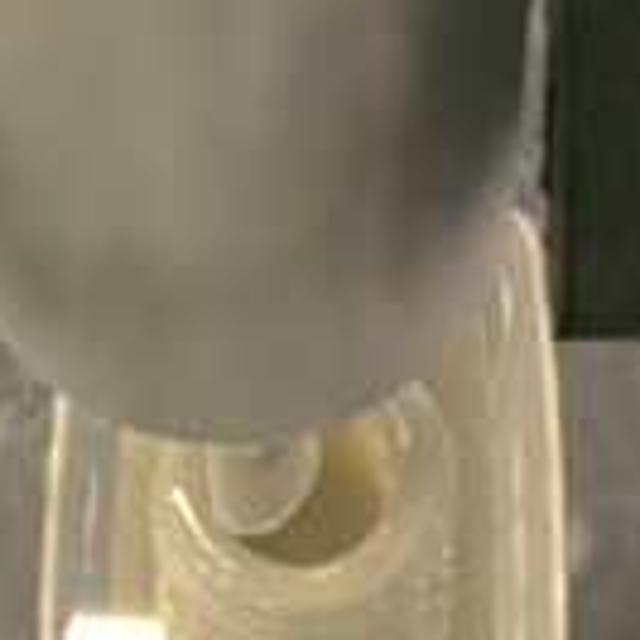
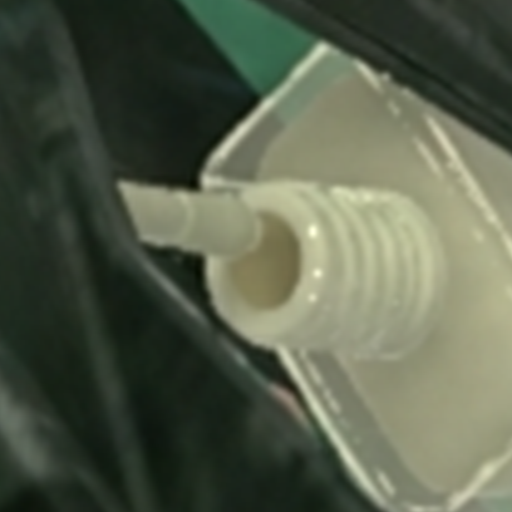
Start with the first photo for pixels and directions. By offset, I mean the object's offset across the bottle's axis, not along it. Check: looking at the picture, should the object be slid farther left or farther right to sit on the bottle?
Farther right
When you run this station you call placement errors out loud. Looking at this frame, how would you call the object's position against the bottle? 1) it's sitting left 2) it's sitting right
1
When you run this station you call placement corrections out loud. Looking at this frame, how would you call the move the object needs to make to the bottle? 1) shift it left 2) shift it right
2
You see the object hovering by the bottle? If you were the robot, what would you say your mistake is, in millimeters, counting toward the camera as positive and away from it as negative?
+1.5 mm
